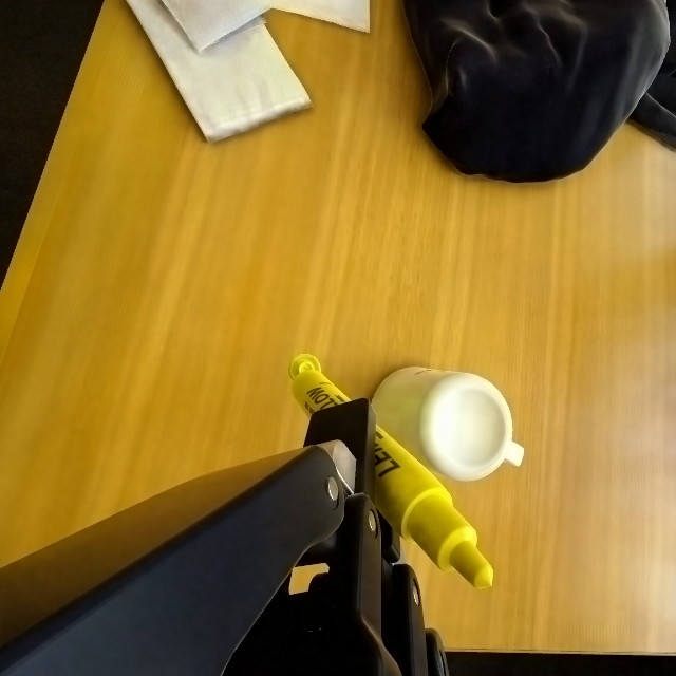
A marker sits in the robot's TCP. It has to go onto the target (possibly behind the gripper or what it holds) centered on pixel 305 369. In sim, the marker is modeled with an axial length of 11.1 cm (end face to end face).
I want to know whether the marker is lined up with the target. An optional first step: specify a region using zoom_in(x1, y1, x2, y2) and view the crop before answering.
zoom_in(250, 320, 360, 430)
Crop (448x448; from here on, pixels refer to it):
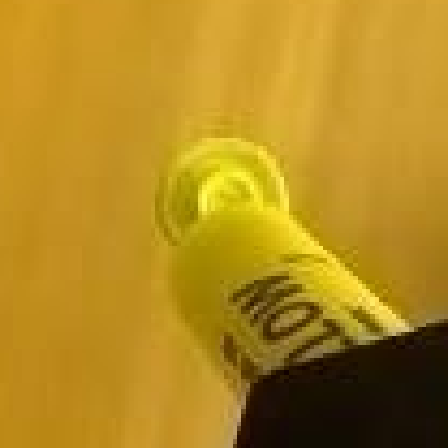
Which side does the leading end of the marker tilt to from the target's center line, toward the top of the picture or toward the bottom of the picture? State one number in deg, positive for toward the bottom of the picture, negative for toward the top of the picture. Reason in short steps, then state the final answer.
Leading end at (234, 271)
20 mm back along its center line: (294, 336)
If it were straight, that would be at (257, 271)
The difference has a component of 65.7 px toward the bottom of the picture
At about 9.53 px/mm, that's 65.7 / 9.53 = 6.9 mm
Its tail end leans asin(6.9 / 20) = 20° that way, so its leading end points toward the top of the picture
Answer: -20
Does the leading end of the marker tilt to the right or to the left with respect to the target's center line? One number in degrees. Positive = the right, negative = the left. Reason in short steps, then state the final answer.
Leading end at (234, 271)
20 mm back along its center line: (294, 336)
If it were straight, that would be at (257, 271)
The difference has a component of 40.3 px to the right
At about 9.3 px/mm, that's 40.3 / 9.3 = 4.3 mm
Its tail end leans asin(4.3 / 20) = 12° that way, so its leading end points to the left
Answer: -12
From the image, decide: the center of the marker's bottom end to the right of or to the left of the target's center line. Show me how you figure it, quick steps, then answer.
Leading end at (234, 271), target at (225, 201)
Gap along the axis ≈ 24.9 mm
Pushed straight on, it lands at (212, 271)
Its miss has a component of 12.1 px to the left
Scale that way ≈ 7.21 px/mm
Offset = 12.1 / 7.21 = 1.7 mm
Answer: Left
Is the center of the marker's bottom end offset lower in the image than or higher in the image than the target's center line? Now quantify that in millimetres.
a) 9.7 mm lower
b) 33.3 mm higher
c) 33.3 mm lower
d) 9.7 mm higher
a
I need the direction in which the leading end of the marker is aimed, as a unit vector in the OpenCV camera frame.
[-0.40, -0.22, 0.89]
